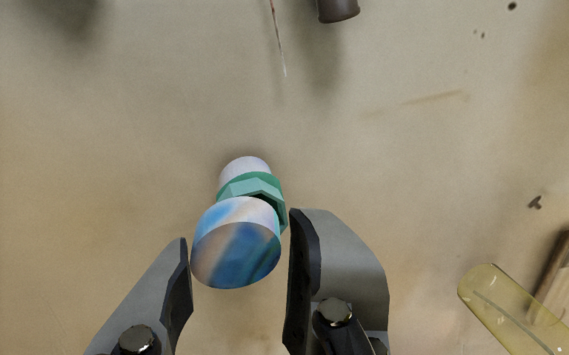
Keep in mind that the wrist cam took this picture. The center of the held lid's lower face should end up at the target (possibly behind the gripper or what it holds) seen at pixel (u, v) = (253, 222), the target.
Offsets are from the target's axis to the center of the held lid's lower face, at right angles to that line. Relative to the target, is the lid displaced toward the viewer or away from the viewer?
Toward the viewer

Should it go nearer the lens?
No

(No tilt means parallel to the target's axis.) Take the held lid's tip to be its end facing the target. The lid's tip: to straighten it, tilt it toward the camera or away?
Away, by 8°.

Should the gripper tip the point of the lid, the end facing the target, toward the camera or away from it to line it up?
Away from it

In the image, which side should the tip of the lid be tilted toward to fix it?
Left

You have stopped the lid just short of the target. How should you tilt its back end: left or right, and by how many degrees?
Right, 10°

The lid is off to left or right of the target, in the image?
Left
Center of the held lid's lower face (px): [236, 230]
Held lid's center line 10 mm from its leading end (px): [237, 249]
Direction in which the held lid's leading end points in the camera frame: [-0.11, -0.58, 0.81]
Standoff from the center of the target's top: 4.6 mm
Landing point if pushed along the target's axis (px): [235, 223]
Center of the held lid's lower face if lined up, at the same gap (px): [256, 228]
